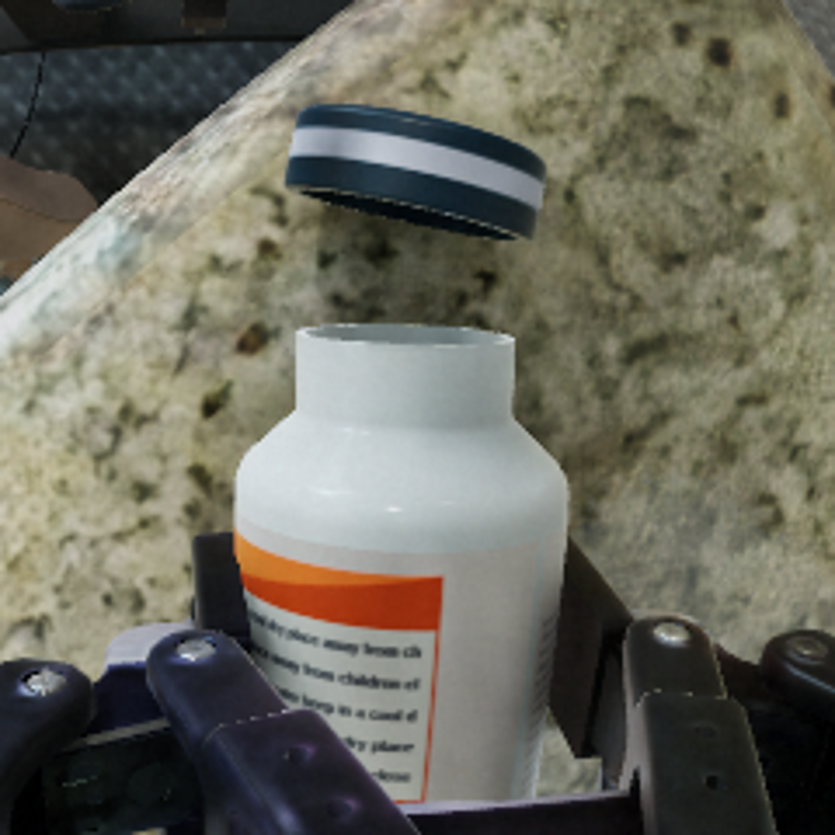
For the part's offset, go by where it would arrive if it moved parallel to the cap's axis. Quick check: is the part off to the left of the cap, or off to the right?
It's off to the right.
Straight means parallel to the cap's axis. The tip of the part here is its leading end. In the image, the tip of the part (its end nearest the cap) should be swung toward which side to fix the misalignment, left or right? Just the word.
right
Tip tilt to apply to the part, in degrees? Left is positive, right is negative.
-11°
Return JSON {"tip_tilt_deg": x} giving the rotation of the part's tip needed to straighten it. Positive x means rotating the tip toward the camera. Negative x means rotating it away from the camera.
{"tip_tilt_deg": -3}
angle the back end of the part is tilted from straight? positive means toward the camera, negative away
-3°
